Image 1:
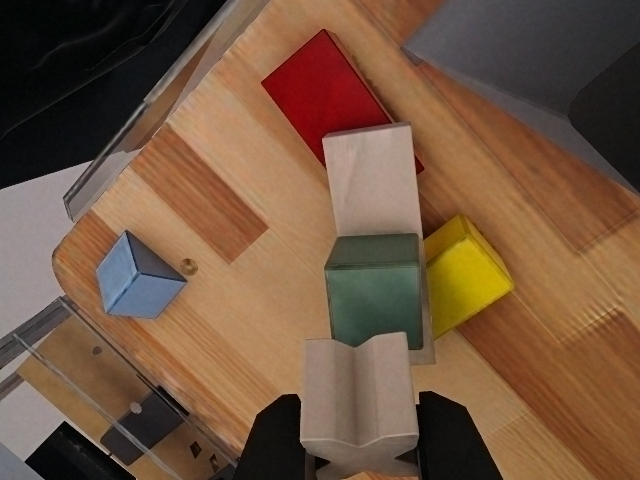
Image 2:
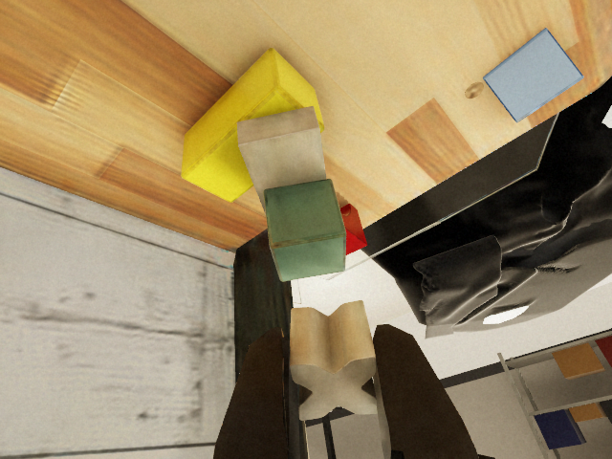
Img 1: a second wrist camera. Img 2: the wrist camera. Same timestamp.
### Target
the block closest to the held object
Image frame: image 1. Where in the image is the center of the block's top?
(374,309)
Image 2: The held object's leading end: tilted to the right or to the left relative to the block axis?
right
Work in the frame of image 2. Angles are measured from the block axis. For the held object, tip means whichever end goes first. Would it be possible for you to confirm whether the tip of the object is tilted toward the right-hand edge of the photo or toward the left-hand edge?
It is tilted toward the right-hand edge.
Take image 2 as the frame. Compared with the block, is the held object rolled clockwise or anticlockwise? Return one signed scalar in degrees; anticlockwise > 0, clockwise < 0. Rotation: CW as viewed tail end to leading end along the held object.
0
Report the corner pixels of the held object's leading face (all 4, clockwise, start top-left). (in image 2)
(290,306), (363,299), (366,352), (300,359)
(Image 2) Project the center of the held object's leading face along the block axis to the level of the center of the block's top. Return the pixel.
(316,260)
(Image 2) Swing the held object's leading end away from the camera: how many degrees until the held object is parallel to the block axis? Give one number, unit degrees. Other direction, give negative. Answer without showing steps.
-28
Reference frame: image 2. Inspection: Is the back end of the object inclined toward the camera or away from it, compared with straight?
The back end is inclined 28° toward the camera.
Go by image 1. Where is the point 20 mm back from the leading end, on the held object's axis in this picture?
(362,440)
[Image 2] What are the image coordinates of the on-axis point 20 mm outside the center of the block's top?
(319,307)
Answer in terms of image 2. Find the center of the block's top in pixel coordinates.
(311,260)
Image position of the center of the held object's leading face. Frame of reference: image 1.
(358,361)
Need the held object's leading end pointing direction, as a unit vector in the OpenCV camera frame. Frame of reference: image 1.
[0.01, -0.72, 0.69]
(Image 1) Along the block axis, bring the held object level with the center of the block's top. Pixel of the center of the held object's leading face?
(366,309)
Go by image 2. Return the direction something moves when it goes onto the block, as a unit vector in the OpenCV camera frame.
[-0.15, -0.81, 0.57]
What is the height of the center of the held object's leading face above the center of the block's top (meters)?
0.029 m
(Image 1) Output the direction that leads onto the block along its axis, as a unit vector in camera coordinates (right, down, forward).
[0.16, -0.33, 0.93]
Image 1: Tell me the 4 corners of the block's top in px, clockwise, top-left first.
(322,265), (420,262), (424,352), (332,352)
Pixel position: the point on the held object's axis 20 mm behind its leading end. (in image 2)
(334,378)
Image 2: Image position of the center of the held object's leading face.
(330,330)
